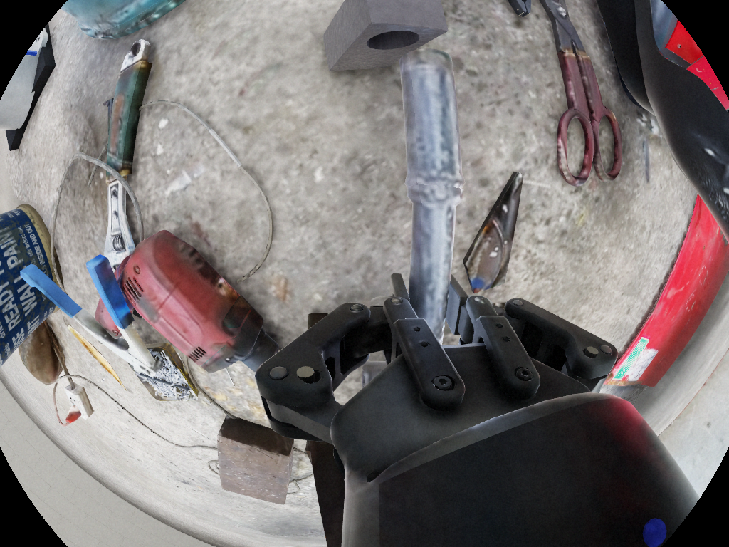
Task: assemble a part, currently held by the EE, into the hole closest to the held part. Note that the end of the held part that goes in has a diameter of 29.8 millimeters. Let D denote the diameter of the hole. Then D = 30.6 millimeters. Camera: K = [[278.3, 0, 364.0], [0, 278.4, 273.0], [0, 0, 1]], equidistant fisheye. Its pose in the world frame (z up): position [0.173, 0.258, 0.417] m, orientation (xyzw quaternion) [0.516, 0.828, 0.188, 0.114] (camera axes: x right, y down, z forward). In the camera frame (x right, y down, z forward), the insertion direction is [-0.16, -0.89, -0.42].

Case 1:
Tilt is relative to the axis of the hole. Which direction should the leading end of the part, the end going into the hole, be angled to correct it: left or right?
left

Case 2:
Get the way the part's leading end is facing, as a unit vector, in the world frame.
[-0.86, -0.48, -0.20]

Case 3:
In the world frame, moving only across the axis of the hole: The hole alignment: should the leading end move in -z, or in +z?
-z

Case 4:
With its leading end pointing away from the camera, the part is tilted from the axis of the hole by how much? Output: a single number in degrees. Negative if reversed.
12.6

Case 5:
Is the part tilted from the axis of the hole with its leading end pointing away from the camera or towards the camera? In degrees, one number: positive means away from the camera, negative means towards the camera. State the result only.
12.6

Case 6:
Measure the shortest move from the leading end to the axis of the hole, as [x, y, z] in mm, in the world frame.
[8.8, -12.4, -3.7]

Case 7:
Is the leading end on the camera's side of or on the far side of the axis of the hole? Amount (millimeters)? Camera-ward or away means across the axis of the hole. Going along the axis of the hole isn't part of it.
0.4 mm to the camera's side

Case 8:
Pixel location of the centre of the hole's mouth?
(393, 40)

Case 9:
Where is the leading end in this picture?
(425, 61)

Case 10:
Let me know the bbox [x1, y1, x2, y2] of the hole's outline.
[366, 30, 419, 49]

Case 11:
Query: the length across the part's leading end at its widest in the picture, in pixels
53

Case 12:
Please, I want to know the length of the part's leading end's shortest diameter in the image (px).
24

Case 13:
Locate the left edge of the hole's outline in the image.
(366, 45)

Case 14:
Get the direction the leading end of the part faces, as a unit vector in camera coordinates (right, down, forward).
[-0.05, -0.97, -0.24]

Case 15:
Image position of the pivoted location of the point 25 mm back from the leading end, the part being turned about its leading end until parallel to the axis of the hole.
(432, 101)

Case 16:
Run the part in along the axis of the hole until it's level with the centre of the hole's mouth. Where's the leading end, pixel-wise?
(420, 36)
